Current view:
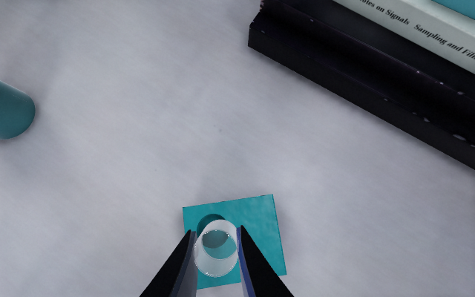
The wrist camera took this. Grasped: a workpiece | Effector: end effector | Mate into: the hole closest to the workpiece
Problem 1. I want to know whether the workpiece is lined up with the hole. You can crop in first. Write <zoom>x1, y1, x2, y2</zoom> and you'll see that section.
<zoom>180, 187, 290, 297</zoom>
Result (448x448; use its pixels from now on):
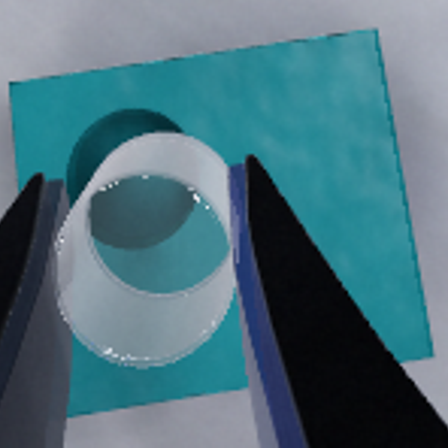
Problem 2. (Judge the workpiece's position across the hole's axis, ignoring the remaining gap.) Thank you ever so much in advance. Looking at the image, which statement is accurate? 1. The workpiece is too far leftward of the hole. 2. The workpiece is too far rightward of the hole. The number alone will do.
2
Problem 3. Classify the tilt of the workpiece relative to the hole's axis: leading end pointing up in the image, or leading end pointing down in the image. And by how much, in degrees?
up, 3°
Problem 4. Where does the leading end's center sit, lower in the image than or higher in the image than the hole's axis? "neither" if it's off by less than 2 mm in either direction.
neither
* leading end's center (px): [163, 214]
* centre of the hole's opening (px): [132, 178]
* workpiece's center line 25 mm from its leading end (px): [143, 268]
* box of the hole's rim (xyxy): [65, 108, 199, 249]
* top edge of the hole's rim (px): [134, 108]
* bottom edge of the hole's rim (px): [131, 250]
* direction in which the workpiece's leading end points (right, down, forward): [0.00, 0.17, 0.99]
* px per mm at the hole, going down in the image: 6.5
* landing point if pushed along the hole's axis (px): [174, 181]
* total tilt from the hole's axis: 3°
